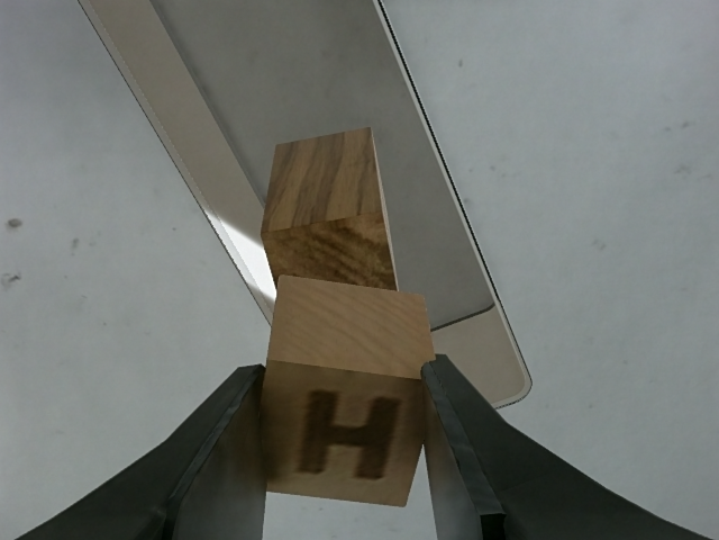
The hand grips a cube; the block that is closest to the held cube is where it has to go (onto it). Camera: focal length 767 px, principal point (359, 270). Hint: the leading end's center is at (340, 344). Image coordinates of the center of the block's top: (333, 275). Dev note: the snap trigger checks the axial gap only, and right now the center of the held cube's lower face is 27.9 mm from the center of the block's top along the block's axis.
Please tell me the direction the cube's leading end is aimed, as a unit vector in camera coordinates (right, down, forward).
[-0.02, -0.47, 0.88]

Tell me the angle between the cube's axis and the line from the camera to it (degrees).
34

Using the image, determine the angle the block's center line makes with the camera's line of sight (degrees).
30

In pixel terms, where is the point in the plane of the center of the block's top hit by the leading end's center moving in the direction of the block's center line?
(339, 277)

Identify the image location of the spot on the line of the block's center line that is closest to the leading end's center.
(333, 342)

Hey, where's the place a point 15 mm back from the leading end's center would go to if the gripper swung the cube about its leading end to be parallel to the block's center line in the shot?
(341, 389)

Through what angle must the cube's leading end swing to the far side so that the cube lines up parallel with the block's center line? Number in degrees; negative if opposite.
-1

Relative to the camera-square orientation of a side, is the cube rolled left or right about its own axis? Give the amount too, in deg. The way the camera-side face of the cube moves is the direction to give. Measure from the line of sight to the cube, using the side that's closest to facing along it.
9° right

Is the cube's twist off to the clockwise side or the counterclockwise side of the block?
clockwise

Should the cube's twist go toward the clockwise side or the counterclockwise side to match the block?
counterclockwise

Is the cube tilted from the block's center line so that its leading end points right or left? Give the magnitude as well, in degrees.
1° right

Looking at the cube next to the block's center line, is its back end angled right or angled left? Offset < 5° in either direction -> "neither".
neither

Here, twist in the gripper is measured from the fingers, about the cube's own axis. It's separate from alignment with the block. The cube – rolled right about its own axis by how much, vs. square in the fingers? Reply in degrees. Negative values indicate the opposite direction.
13

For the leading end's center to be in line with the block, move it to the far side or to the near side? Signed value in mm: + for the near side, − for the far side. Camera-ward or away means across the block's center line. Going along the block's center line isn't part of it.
0.5

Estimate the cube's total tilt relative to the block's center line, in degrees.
2
